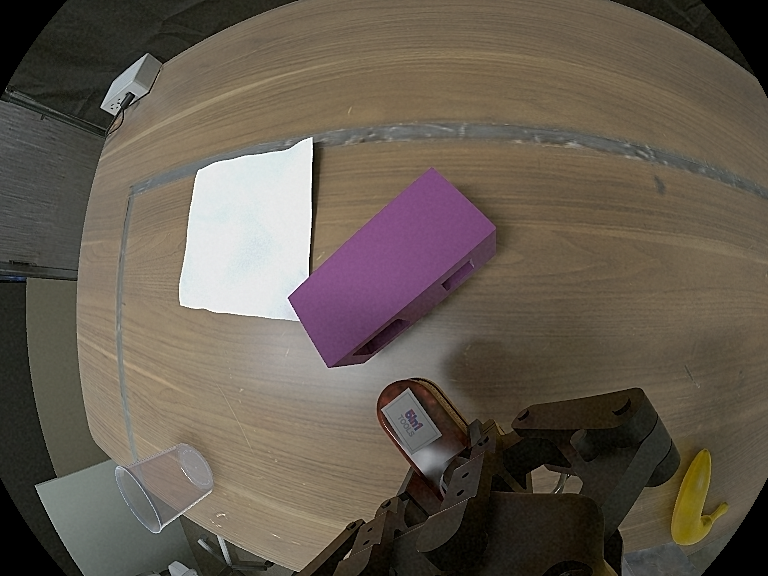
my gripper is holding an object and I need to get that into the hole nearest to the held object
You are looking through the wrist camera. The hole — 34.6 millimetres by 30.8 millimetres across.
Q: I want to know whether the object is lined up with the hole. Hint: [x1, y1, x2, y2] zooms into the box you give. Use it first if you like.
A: [260, 300, 490, 530]
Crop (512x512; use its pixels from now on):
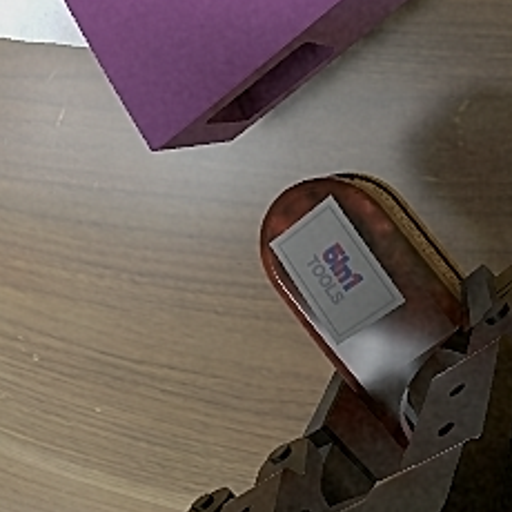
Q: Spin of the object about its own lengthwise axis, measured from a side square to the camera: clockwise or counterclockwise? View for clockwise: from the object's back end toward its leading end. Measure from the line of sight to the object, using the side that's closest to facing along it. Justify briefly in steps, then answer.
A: Across its leading end, its midline runs from (280, 204) to (319, 171)
Square to the camera, that would run from (278, 204) to (320, 171)
So it's rolled about 18° counterclockwise
So: Counterclockwise
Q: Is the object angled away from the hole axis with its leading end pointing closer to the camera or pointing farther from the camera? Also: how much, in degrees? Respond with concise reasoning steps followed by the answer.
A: If it were straight, the object would be seen about 85° from end-on
It's seen about 82° from end-on
Its back end leans 85 - 82 = 3° closer to the camera, so its leading end points farther from the camera
So: Farther, 3°
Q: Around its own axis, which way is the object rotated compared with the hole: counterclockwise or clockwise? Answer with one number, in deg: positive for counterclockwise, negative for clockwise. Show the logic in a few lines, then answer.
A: Across its leading end, its midline runs from (280, 204) to (319, 171)
Matched to the hole, that would run from (280, 204) to (318, 171)
So it's rolled about 2° clockwise
So: -2
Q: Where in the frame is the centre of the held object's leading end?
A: (299, 188)
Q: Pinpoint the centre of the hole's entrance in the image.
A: (274, 85)
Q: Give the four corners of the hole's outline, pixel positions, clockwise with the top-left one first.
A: (201, 124), (305, 40), (339, 48), (249, 121)
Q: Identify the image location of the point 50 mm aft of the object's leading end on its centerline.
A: (428, 346)
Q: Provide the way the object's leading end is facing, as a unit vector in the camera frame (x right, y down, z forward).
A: [-0.60, -0.69, 0.41]
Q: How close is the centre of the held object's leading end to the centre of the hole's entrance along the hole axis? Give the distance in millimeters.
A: 27.3 mm
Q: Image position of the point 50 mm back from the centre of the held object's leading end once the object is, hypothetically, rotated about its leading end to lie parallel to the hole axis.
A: (418, 351)
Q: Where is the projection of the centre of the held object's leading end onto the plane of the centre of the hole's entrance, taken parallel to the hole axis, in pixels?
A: (237, 98)
